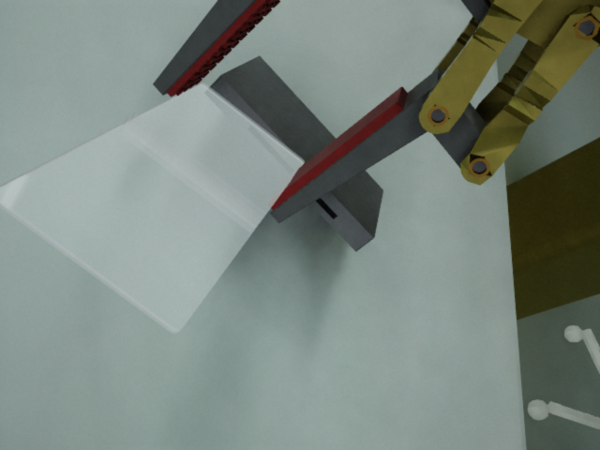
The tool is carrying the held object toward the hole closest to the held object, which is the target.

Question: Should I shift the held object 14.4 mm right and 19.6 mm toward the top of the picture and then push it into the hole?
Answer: No. That move goes the wrong way. Swing the held object's rear end 3° right, pivoting on its leading end. Roll it 10° clockwise, as seen from its rear end. Move the held object 14.4 mm right and 19.6 mm toward the bottom of the picture. Then guide it straight in.

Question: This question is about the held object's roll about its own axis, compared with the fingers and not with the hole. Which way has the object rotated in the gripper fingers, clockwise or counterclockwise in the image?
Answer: Counterclockwise

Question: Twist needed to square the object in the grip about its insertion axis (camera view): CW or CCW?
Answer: CW

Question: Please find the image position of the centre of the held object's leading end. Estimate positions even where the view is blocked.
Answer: [253, 123]

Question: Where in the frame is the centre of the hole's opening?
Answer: [293, 173]

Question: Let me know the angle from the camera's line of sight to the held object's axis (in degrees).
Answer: 24

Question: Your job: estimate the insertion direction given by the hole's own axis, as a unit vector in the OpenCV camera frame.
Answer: [0.19, -0.39, 0.90]

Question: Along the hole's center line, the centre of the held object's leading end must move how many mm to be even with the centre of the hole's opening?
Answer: 2.9 mm

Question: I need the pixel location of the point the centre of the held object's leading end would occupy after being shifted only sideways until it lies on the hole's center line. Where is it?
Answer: [291, 175]

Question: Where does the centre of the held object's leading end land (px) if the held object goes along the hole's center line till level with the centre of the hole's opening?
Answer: [255, 121]
